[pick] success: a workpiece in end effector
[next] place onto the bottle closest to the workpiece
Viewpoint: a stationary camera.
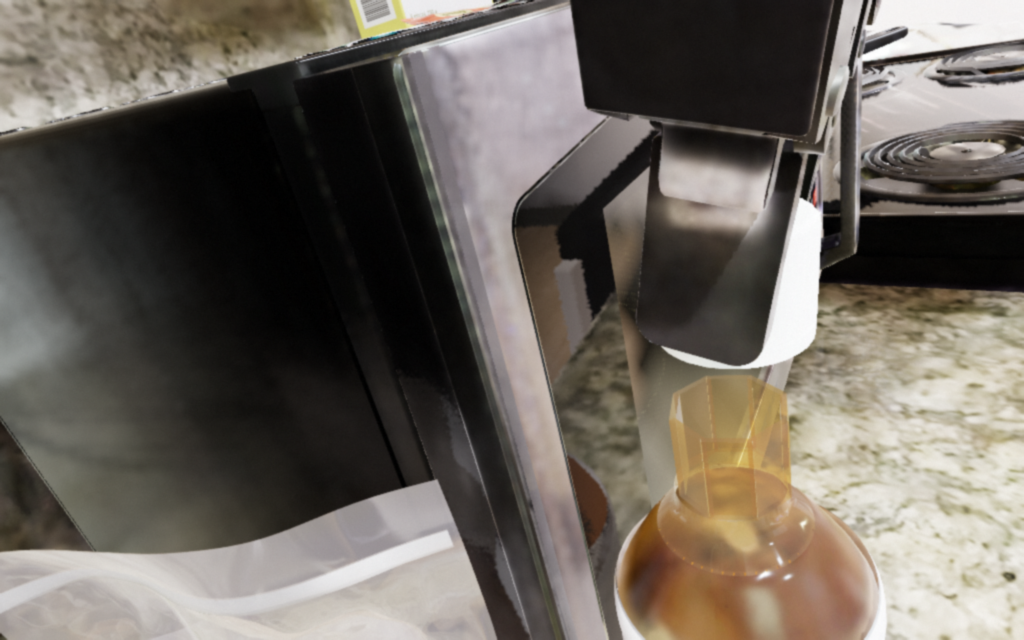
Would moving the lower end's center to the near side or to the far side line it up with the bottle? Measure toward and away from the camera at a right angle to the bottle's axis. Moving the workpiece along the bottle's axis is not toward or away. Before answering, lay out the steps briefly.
Lower end at (732, 329), bottle at (727, 406)
Gap along the axis ≈ 18.6 mm
Pushed straight on, it lands at (738, 403)
Its miss has a component of 3.1 px to the far side
Scale that way ≈ 2.77 px/mm
Offset = 3.1 / 2.77 = 1.1 mm
Answer: near side
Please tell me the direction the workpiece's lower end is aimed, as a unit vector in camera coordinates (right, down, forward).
[0.21, 0.87, 0.44]
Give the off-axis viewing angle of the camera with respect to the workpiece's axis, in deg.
60°
